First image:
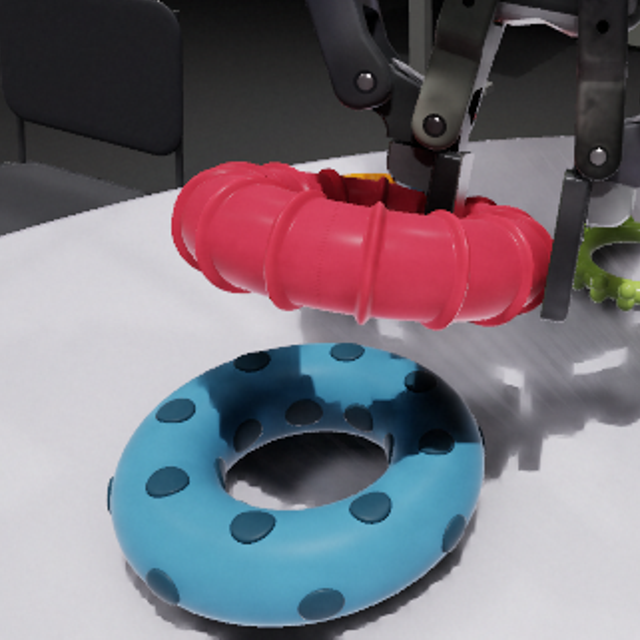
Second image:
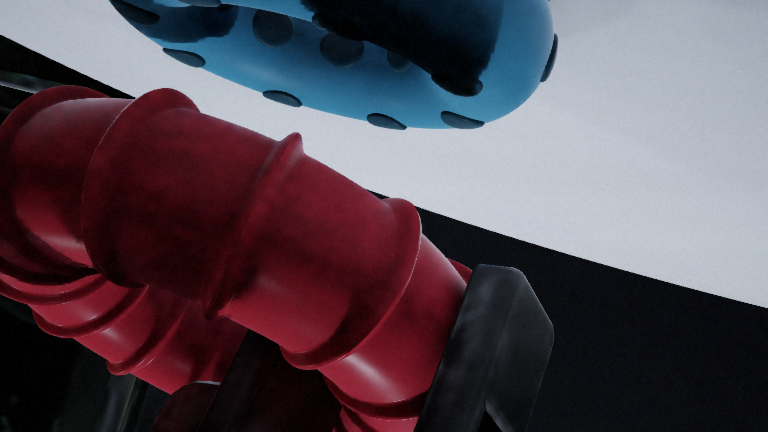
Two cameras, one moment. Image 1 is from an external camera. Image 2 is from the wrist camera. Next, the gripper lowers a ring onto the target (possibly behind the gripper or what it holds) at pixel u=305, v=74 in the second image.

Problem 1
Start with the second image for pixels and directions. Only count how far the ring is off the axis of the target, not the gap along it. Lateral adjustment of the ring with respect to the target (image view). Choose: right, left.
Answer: Left
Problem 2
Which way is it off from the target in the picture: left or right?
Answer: Right
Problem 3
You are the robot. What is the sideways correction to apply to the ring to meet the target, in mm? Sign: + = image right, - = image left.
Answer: -1.0 mm
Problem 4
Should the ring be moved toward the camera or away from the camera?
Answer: away from the camera
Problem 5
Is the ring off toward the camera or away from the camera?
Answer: toward the camera
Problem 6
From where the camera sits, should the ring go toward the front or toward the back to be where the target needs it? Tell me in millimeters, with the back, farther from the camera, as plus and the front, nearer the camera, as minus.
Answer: +19.7 mm
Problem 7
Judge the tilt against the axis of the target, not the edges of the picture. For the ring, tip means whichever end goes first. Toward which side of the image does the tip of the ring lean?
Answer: Right
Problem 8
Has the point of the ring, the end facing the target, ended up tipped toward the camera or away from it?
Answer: Away from it
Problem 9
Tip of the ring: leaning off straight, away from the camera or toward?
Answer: Away
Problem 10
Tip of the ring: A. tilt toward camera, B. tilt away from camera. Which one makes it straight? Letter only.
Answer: A
